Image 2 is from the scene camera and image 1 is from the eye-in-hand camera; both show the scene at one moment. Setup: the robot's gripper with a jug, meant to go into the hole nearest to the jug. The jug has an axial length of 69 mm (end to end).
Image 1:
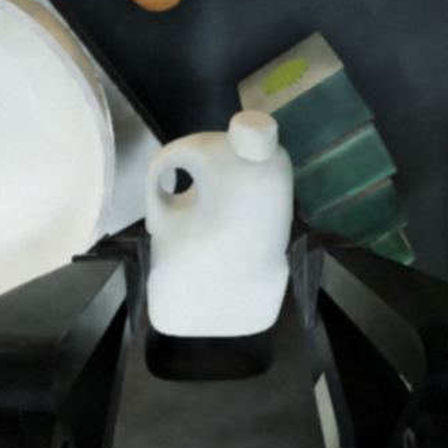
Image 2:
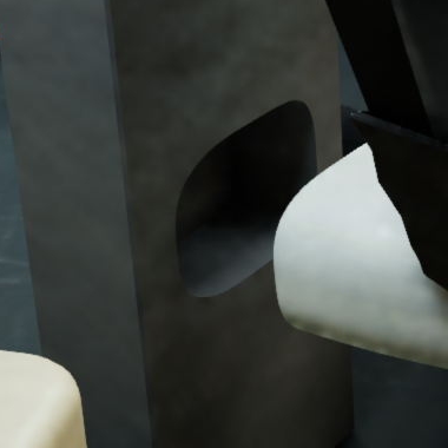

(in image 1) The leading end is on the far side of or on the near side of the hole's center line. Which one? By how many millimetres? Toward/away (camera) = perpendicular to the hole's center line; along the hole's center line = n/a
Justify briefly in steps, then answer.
Image 1: leading end at [212, 305], hole at [210, 345]
Image 2: leading end at [338, 231], hole at [250, 200]
Let g be the gap along the axis, d the offset away from image 1's camera, and s the offset to the right in image 1
s ≈ 0.1 mm
In image 1 it looks 13.3 mm out along the axis: 0.64 g + 0.77 d = 13.3
In image 2 it looks 1.6 mm across the axis (down is positive): 0.91 d + 0.42 s = 1.6
Solving: g = 18.7 mm, d = 1.7 mm
So: far side, 1.7 mm

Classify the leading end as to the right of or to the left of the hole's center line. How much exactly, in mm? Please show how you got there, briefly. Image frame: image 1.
Leading end at [212, 305], hole at [210, 345]
Gap along the axis ≈ 18.7 mm
Pushed straight in, it lands at [210, 342]
Its miss has a component of 0.2 px right
Scale that way ≈ 2.84 px/mm
Offset = 0.2 / 2.84 = 0.1 mm
So: right, 0.1 mm

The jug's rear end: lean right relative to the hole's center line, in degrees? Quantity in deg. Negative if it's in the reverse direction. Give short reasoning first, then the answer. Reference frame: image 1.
Leading end at [212, 305]
50 mm back along its center line: [224, 179]
If it were straight, that would be at [220, 175]
The difference has a component of 3.8 px right
At about 3.75 px/mm, that's 3.8 / 3.75 = 1.0 mm
Its rear end leans asin(1.0 / 50) = 1° that way, so its leading end points left
So: +1

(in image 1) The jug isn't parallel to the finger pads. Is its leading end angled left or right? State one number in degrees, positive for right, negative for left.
-2

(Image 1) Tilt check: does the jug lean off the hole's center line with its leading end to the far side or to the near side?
far side
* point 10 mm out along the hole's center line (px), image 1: [211, 327]
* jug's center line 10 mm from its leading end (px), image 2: [389, 242]
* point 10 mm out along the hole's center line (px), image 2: [296, 211]
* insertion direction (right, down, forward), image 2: [-0.71, -0.16, 0.69]
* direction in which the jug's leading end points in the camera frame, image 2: [-0.69, -0.13, 0.71]
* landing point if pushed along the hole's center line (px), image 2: [250, 208]

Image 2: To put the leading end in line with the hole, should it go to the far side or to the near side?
near side
